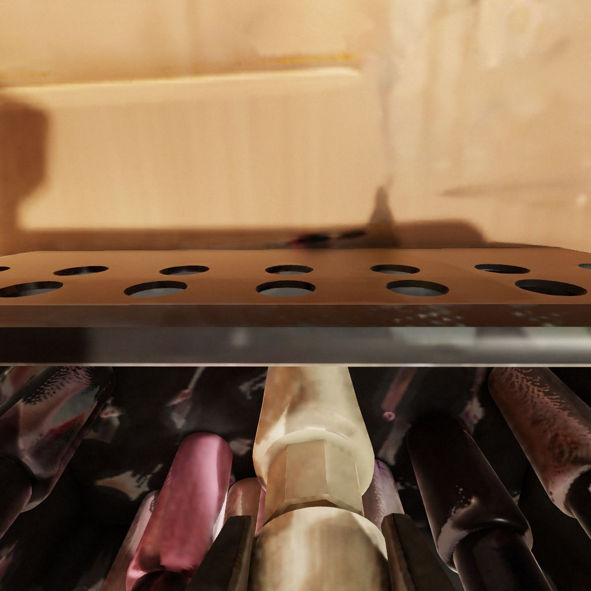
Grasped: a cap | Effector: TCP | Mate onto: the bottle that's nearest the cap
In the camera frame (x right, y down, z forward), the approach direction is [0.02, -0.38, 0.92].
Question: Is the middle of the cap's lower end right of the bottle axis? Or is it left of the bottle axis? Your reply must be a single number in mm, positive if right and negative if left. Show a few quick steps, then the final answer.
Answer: Leading end at [317, 550], bottle at [316, 533]
Gap along the axis ≈ 3.8 mm
Pushed straight on, it lands at [317, 533]
Its miss has a component of 1.4 px right
Scale that way ≈ 4.75 px/mm
Offset = 1.4 / 4.75 = 0.3 mm
So: 0.3
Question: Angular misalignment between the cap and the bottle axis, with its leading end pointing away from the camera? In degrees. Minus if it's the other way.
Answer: -3
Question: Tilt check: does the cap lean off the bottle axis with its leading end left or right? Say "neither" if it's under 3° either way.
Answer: neither
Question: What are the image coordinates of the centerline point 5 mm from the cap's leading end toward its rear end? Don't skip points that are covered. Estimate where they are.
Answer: [318, 574]
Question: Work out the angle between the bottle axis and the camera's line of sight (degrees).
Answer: 50°
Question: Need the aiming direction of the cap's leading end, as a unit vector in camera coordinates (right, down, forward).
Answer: [0.02, -0.42, 0.91]
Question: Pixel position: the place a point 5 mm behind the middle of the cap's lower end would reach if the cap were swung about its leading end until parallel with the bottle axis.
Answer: [318, 573]
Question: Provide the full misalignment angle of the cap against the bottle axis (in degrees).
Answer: 3°
